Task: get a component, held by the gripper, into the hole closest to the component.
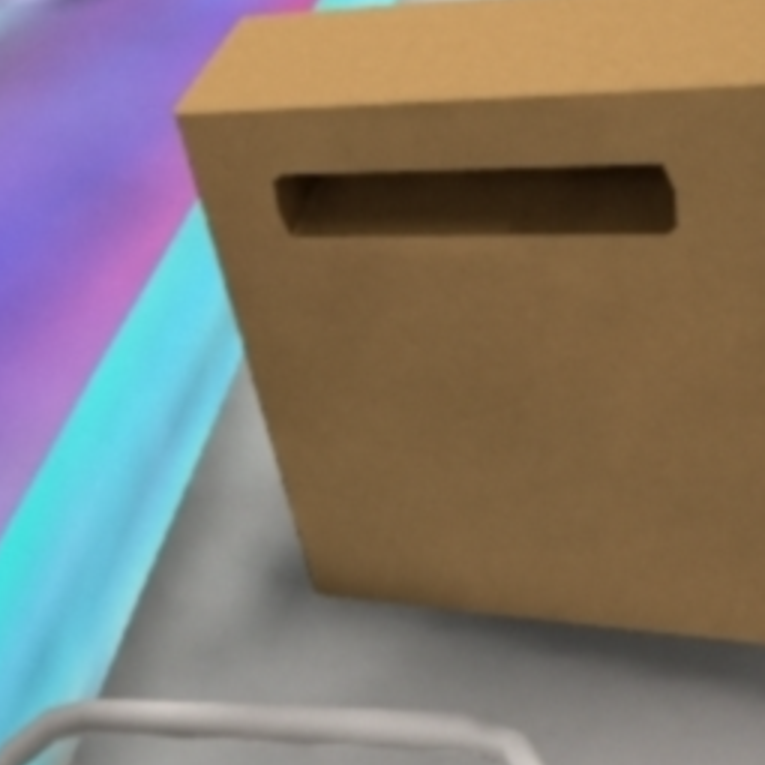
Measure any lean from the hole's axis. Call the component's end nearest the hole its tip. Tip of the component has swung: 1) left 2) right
2
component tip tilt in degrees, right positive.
2
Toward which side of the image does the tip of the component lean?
Right
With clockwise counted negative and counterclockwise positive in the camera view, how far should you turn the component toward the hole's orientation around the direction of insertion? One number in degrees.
-9°
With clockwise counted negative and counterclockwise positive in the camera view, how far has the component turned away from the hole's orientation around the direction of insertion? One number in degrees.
+9°
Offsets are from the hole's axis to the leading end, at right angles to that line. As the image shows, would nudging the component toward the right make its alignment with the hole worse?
No
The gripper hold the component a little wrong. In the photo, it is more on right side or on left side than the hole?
Left side
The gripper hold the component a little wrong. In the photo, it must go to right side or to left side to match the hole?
Right side
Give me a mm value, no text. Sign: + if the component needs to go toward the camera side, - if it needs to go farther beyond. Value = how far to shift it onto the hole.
-4.9
